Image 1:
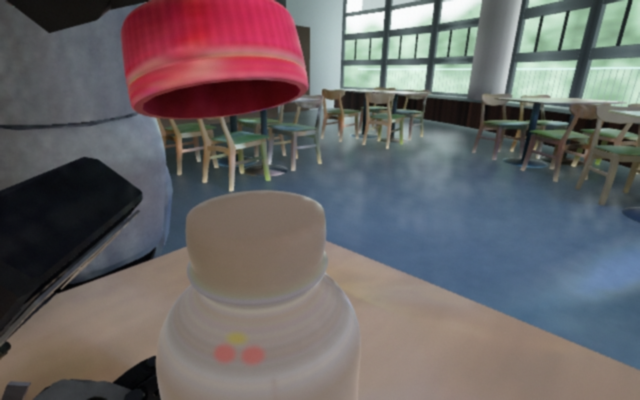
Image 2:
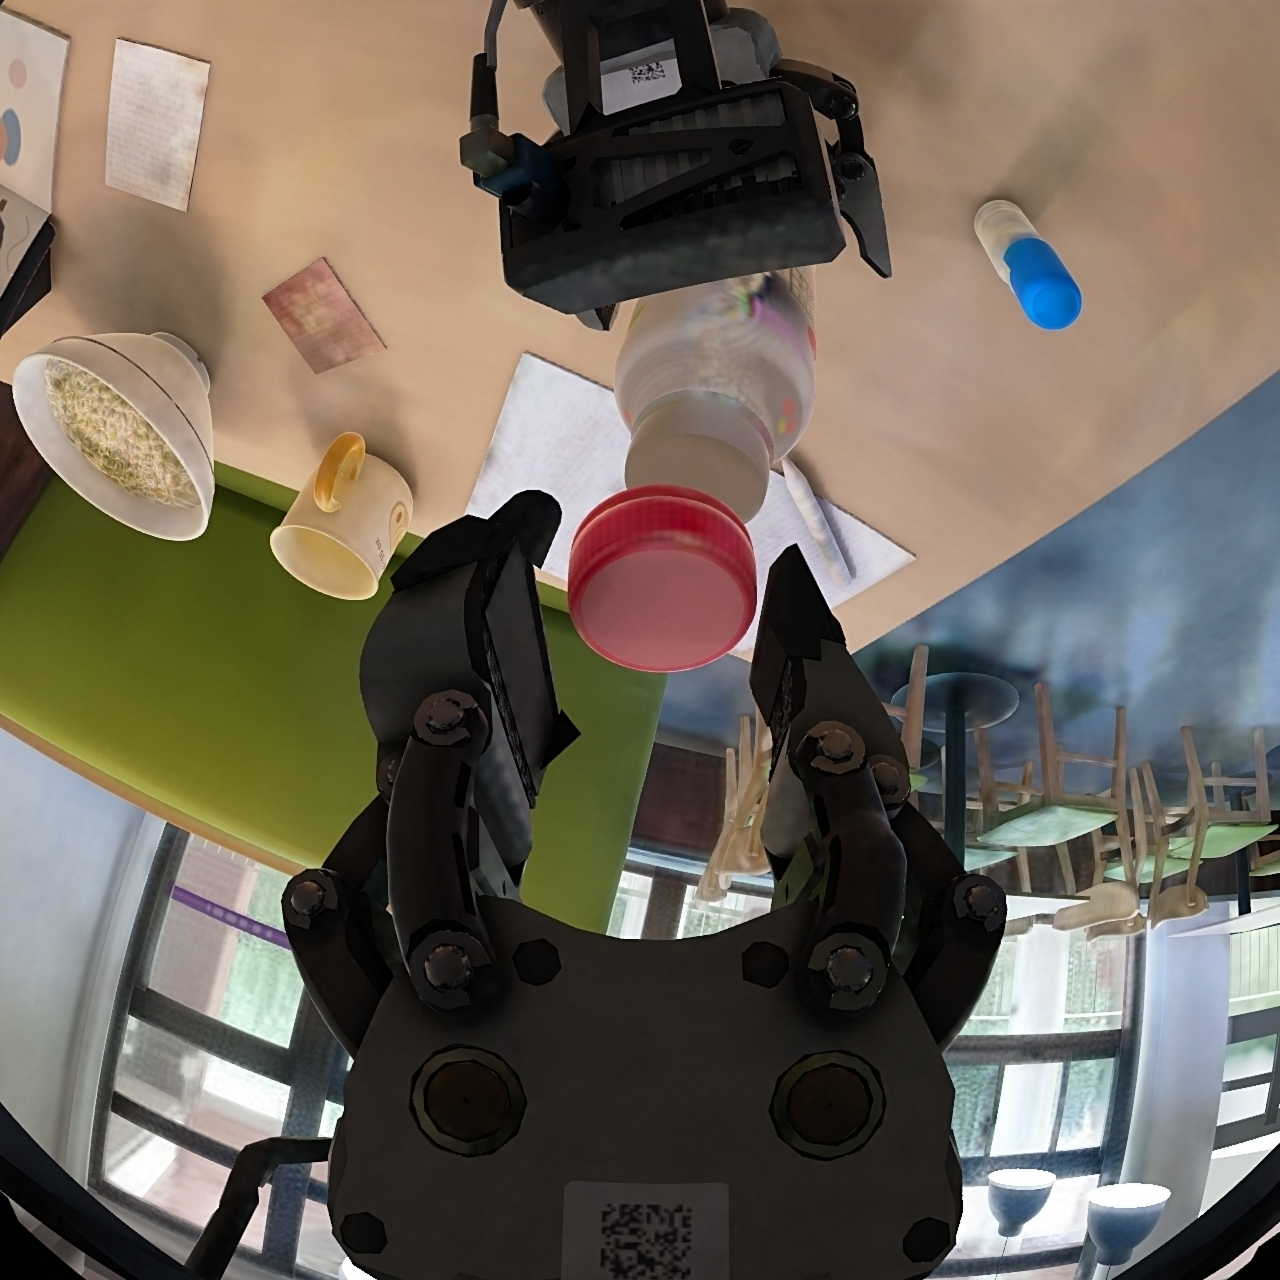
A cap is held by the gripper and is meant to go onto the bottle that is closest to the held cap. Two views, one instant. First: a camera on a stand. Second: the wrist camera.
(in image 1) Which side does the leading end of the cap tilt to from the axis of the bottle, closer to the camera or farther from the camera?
Closer
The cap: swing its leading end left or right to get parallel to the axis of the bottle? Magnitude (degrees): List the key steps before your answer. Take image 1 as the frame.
Leading end at (225, 102)
10 mm back along its center line: (217, 60)
If it were straight, that would be at (222, 58)
The difference has a component of 5.2 px left
At about 4.34 px/mm, that's 5.2 / 4.34 = 1.2 mm
Its rear end leans asin(1.2 / 10) = 7° that way, so its leading end points right
Final answer: 7° left
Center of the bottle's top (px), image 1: (257, 211)
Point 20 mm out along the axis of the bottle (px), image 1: (254, 139)
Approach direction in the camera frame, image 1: [-0.02, 0.94, 0.34]
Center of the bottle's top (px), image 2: (694, 487)
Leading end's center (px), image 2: (662, 560)
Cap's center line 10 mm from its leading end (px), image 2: (662, 589)
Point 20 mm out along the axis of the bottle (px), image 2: (681, 546)
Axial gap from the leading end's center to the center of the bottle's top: 29.2 mm
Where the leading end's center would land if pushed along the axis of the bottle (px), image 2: (682, 470)
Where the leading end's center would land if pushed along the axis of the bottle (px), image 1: (233, 212)
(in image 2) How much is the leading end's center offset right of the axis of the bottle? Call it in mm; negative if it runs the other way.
-3.8
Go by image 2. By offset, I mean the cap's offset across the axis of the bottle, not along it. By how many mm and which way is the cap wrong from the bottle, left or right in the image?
3.8 mm left
